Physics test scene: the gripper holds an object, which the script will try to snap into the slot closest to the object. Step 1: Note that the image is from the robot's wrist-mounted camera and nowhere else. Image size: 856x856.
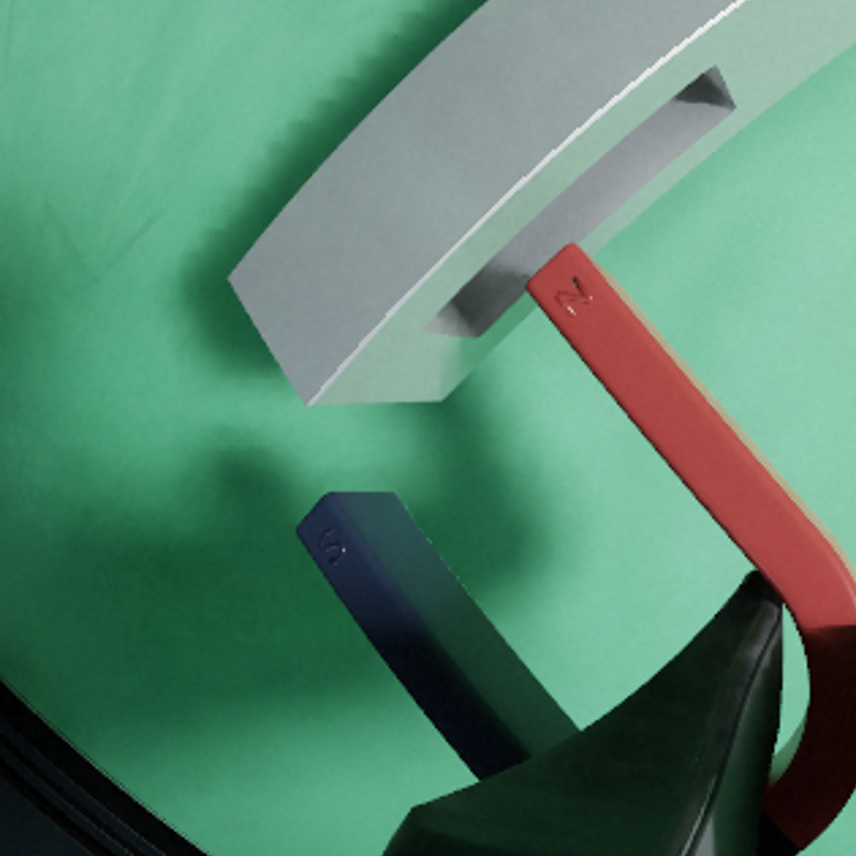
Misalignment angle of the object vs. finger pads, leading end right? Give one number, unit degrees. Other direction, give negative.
-44

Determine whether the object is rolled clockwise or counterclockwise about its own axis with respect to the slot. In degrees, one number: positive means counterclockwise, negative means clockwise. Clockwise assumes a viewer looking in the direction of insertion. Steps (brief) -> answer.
Across its leading end, its midline runs from (326, 524) to (593, 258)
Matched to the slot, that would run from (335, 523) to (587, 254)
So it's rolled about 5° clockwise
Answer: -5

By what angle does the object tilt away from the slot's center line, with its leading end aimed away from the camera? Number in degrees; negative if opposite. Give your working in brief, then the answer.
If it were straight, the object would be seen about 72° from end-on
It's seen about 68° from end-on
Its rear end leans 72 - 68 = 4° toward the camera, so its leading end points away from the camera
Answer: 4

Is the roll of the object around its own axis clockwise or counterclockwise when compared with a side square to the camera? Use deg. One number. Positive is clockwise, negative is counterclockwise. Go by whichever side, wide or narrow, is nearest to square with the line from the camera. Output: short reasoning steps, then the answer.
Across its leading end, its midline runs from (326, 524) to (593, 258)
Square to the camera, that would run from (298, 520) to (603, 279)
So it's rolled about 18° counterclockwise
Answer: -18

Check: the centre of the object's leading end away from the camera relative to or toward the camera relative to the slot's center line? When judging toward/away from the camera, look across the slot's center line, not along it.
toward

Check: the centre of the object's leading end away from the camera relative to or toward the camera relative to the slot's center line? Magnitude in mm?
5.0 mm toward

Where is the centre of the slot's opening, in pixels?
(581, 210)

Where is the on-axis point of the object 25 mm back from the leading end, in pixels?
(548, 527)

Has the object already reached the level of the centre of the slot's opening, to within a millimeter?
no

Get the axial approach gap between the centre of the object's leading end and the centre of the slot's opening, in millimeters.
11.7

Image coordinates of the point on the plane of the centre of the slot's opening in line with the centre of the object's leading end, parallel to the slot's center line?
(405, 336)

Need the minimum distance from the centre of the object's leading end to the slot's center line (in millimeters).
33.5
